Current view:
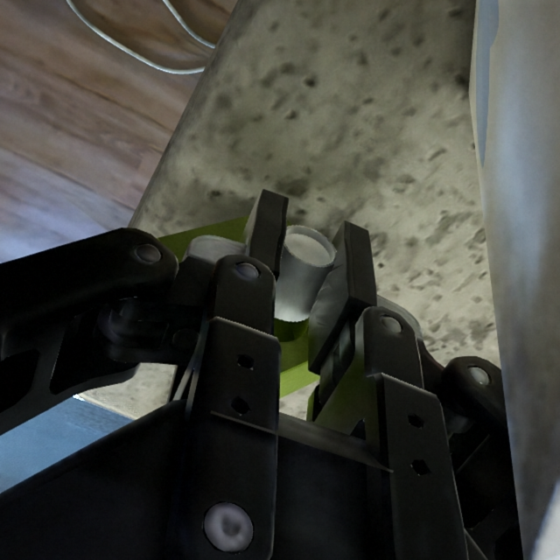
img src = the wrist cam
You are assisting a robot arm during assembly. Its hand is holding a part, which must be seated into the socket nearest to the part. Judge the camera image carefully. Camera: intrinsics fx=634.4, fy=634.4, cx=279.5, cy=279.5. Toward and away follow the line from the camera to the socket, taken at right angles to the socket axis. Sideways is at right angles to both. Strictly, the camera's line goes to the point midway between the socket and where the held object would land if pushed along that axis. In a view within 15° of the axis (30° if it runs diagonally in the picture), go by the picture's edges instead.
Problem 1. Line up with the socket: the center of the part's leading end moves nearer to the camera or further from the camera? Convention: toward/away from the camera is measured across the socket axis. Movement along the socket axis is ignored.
Further
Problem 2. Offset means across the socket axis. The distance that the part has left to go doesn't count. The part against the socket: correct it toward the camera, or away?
away
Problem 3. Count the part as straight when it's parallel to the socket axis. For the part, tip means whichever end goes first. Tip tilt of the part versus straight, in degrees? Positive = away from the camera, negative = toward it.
-7°
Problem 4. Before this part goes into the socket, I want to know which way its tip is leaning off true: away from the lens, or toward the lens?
Toward the lens
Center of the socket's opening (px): (273, 311)
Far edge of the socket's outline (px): (287, 287)
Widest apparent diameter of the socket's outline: 75 px
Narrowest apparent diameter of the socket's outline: 55 px
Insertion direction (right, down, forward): [-0.34, 0.62, 0.71]
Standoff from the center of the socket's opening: 8.9 mm
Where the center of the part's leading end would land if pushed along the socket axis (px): (269, 316)
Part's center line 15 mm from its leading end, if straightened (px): (302, 259)
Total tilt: 7 deg
